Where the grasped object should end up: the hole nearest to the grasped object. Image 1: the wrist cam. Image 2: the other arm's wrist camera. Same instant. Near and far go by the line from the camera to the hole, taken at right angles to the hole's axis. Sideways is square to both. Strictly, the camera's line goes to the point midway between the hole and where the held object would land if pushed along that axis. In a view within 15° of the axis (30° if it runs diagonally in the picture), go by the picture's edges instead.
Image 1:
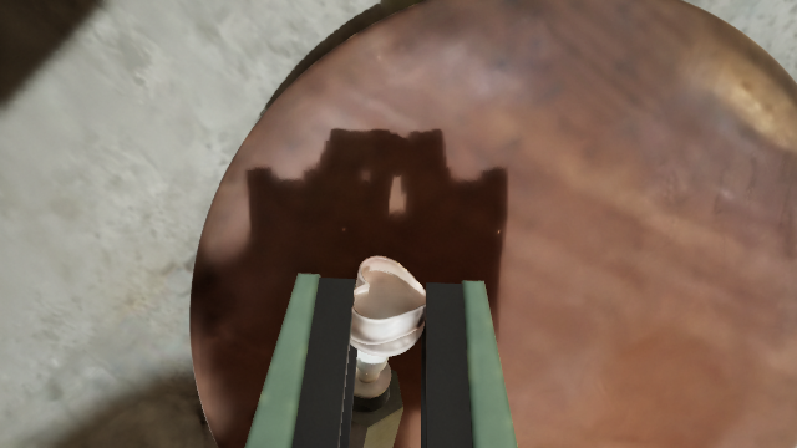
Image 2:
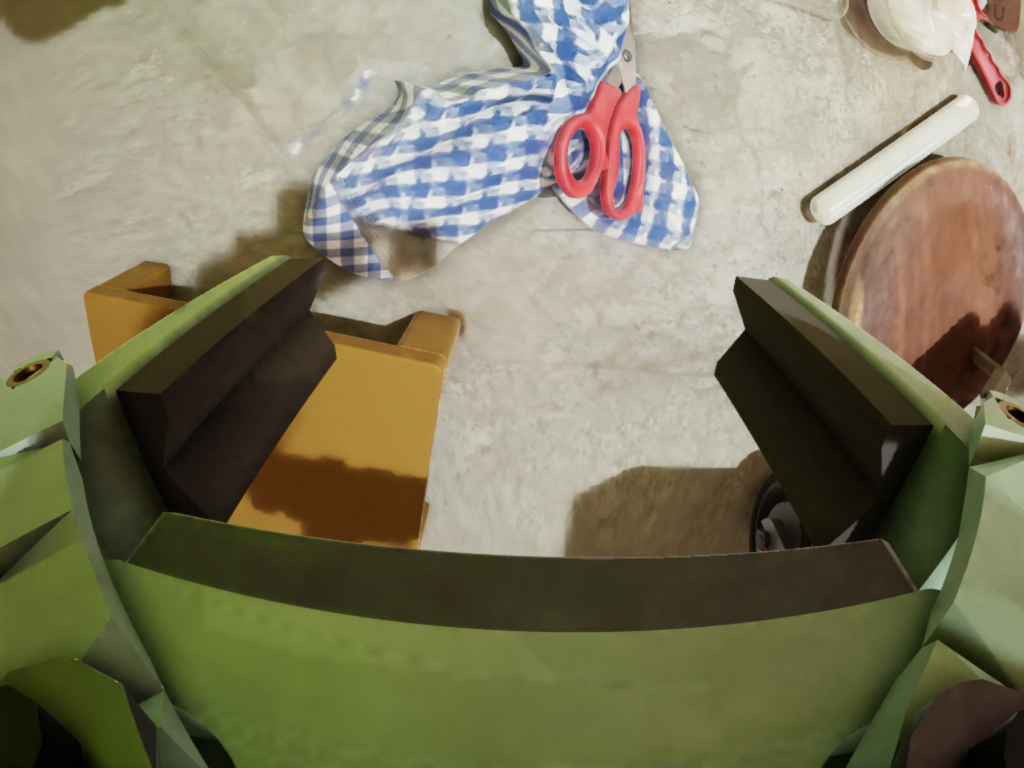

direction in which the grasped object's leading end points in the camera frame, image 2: [0.69, -0.70, 0.20]
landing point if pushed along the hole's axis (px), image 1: (363, 388)
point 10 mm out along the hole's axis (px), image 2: (984, 405)
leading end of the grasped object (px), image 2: (986, 402)
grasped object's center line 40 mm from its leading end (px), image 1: (386, 294)
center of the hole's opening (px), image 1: (363, 389)
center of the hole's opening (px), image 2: (988, 399)
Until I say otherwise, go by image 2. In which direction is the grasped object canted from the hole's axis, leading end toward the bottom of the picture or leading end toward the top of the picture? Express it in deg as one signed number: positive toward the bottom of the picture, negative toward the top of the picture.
-15
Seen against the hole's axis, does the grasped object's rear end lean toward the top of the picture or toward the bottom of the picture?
down
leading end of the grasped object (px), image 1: (366, 375)
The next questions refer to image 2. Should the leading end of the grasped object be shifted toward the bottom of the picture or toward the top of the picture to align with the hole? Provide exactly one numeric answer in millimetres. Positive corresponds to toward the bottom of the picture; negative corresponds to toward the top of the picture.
+0.1
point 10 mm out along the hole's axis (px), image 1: (368, 364)
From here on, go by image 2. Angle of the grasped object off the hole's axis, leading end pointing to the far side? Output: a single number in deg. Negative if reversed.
+7
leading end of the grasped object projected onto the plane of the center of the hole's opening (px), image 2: (988, 398)
